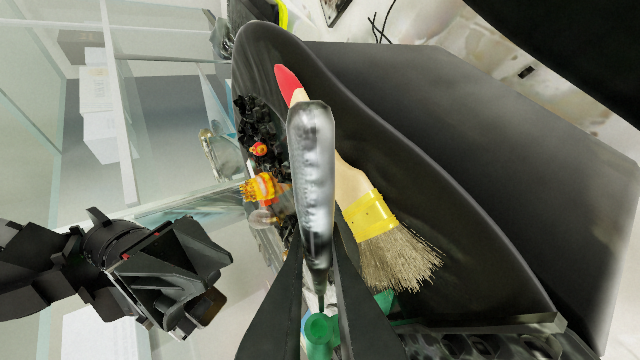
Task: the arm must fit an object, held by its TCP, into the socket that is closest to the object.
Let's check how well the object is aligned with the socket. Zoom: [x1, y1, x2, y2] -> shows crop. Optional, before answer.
[260, 260, 360, 360]
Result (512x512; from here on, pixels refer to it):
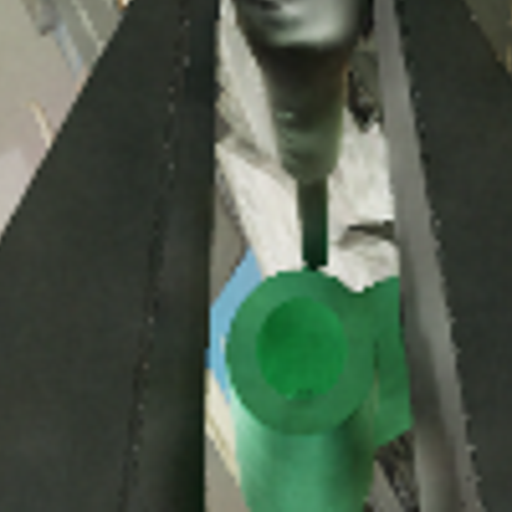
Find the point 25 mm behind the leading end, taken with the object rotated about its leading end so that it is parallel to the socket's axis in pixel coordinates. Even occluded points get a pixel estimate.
[313, 158]
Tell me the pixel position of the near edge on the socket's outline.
[302, 399]
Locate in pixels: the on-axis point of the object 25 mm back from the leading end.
[308, 143]
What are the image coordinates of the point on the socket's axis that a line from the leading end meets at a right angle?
[300, 333]
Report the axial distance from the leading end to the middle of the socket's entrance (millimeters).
3.8 mm
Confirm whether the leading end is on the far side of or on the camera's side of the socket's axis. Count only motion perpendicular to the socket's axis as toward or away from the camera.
Far side
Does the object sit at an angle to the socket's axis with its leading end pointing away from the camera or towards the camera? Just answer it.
Towards
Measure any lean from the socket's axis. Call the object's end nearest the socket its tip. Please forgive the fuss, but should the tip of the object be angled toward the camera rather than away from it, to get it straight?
No
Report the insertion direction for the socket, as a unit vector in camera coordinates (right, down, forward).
[0.02, 0.87, 0.50]
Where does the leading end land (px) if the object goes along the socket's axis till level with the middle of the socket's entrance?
[315, 270]
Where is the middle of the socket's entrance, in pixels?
[301, 346]
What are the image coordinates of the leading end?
[315, 256]
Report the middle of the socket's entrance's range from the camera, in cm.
19.0 cm
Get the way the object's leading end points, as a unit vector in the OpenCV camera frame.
[0.04, 0.91, 0.41]
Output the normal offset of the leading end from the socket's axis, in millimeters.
10.8 mm
